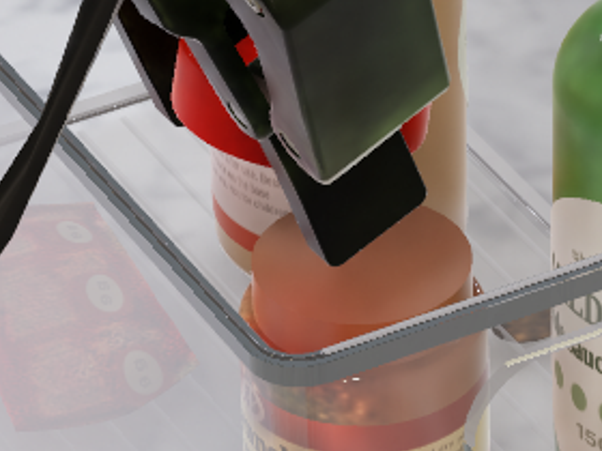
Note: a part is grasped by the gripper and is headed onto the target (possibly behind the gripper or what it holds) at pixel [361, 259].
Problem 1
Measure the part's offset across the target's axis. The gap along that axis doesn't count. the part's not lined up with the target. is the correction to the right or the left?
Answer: to the right

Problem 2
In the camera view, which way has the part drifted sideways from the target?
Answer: To the left

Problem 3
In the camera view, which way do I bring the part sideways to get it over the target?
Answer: To the right

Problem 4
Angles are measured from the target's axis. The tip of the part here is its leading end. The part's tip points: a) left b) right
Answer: a

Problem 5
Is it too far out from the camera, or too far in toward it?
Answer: Too far in toward the camera, 12.0 mm.

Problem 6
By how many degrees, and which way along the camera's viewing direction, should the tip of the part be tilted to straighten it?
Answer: 6.2° away from the camera
